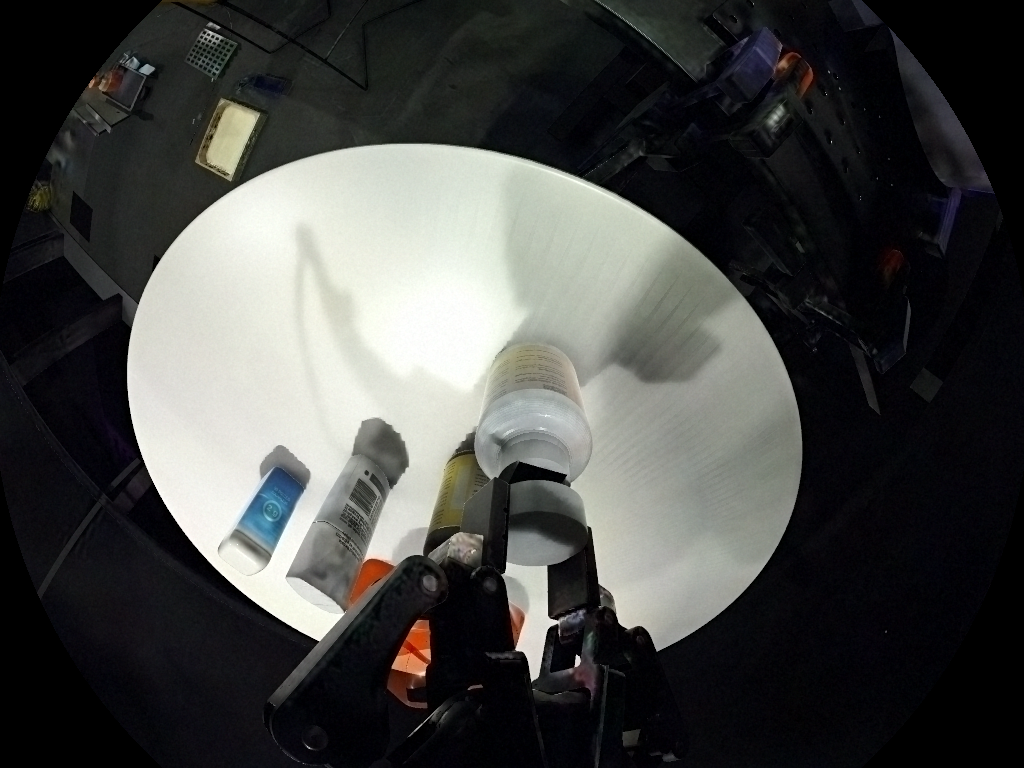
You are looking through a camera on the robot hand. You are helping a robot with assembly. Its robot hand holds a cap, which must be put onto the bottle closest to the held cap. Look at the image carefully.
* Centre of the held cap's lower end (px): x=535, y=512
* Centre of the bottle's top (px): x=534, y=485
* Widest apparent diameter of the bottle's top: 73 px
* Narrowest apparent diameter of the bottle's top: 51 px
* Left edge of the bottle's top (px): x=496, y=485
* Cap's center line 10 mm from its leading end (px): x=535, y=532
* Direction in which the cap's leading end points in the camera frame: [0.03, -0.53, 0.85]
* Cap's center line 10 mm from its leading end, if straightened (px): x=535, y=532
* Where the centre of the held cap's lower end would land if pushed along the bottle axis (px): x=535, y=491
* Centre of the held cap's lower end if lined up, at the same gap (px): x=534, y=506
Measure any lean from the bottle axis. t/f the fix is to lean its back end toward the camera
true
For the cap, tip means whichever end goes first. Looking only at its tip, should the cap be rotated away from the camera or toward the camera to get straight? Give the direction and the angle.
Away from the camera, 3.6°
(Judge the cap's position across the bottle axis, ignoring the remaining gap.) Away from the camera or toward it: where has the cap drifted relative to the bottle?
Away from it
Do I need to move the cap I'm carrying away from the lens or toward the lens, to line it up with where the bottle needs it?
I need to move it toward the lens.
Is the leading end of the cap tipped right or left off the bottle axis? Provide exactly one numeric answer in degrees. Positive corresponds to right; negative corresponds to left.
-0.4
